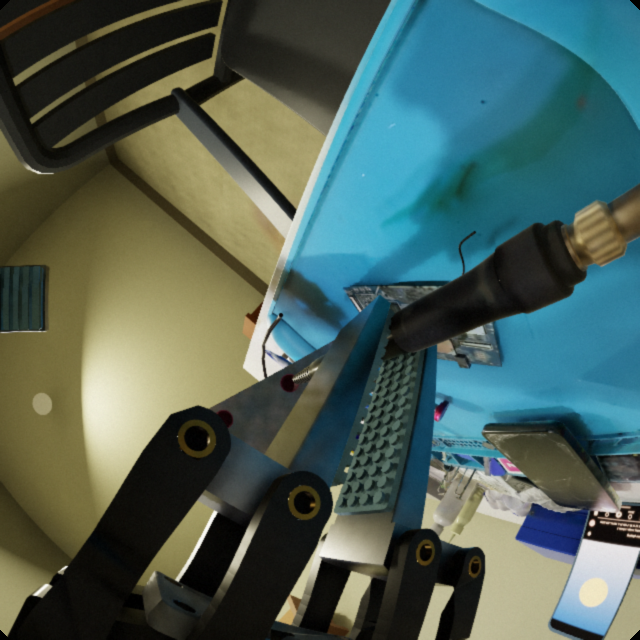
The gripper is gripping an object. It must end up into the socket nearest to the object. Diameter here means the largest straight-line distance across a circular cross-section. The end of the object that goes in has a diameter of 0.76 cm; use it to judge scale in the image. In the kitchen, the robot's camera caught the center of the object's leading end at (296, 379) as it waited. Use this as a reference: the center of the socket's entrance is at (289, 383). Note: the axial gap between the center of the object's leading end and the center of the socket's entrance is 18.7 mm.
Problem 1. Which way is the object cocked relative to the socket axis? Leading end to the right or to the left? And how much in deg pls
7° left
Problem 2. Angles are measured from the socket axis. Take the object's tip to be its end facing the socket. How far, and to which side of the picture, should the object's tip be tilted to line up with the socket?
7° to the right
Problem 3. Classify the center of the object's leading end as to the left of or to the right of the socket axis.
Right
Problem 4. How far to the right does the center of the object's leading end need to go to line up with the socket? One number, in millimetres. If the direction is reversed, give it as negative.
-1.4
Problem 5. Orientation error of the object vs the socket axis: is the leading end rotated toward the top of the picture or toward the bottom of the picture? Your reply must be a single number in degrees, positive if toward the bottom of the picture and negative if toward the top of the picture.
3
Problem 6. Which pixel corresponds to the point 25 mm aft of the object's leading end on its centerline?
(310, 373)
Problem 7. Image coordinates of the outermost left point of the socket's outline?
(281, 382)
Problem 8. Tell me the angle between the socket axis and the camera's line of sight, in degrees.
11
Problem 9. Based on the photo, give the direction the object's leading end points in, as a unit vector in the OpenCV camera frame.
[-0.38, 0.31, 0.87]
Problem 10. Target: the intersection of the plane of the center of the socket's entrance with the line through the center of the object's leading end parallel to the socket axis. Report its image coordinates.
(291, 382)
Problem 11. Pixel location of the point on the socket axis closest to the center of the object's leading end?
(294, 380)
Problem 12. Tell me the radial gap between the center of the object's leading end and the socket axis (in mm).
1.6
